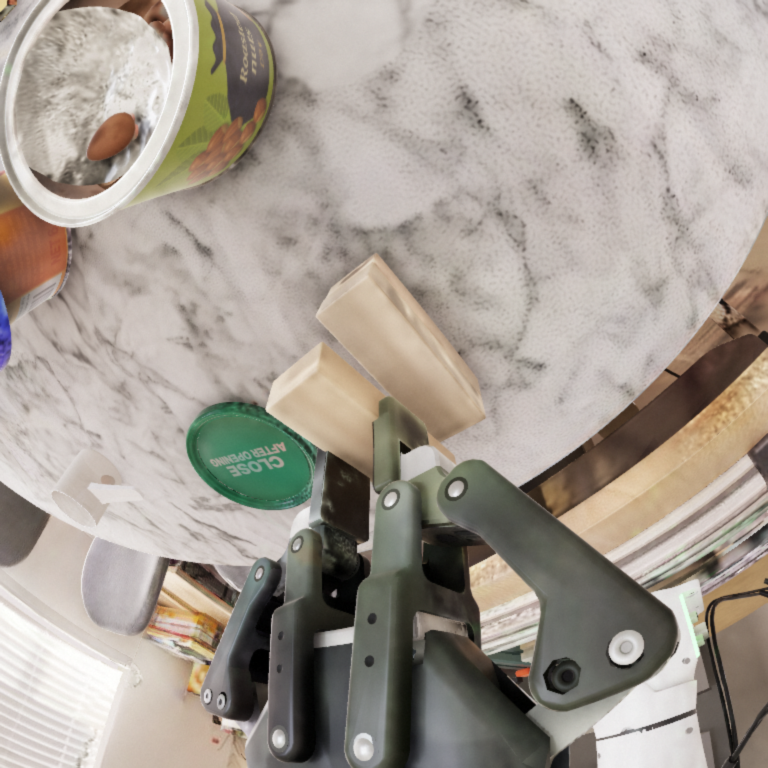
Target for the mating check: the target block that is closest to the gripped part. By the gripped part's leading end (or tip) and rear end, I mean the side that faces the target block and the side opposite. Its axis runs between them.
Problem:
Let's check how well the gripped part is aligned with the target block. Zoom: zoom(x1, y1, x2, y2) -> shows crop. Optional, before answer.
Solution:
zoom(100, 190, 540, 630)
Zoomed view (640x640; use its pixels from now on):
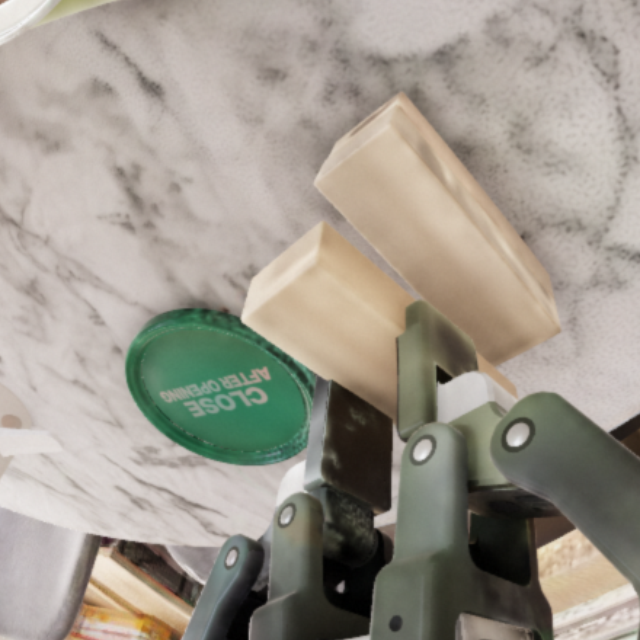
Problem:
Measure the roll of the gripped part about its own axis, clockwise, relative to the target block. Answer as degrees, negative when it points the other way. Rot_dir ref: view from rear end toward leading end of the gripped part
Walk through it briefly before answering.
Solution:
Across its leading end, its midline runs from [361, 360] to [434, 314]
Matched to the target block, that would run from [360, 359] to [435, 314]
So it's rolled about 1° counterclockwise
=> -1
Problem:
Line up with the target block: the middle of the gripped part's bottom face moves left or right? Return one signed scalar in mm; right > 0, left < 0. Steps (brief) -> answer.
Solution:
Leading end at [396, 338], target block at [447, 263]
Gap along the axis ≈ 11.9 mm
Pushed straight on, it lands at [400, 309]
Its miss has a component of 42.7 px left
Scale that way ≈ 3.8 px/mm
Offset = 42.7 / 3.8 = 11.2 mm
=> 11.2
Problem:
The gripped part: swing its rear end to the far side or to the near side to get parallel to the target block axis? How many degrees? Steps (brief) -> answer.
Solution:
If it were straight, the gripped part would be seen about 41° from end-on
It's seen about 45° from end-on
Its rear end leans 45 - 41 = 4° to the far side, so its leading end points to the near side
=> near side, 4°
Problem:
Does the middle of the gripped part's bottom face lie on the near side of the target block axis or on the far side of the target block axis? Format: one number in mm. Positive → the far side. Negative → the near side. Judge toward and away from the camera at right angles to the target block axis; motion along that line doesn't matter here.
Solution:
16.3
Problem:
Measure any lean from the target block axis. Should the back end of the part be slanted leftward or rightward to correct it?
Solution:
It should be slanted leftward.
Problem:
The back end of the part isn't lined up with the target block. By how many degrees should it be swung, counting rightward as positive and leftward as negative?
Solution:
-6°
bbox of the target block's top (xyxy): [309, 120, 564, 371]
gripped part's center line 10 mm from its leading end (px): [396, 367]
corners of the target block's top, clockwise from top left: [309, 184], [390, 120], [564, 332], [489, 371]
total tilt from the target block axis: 7°
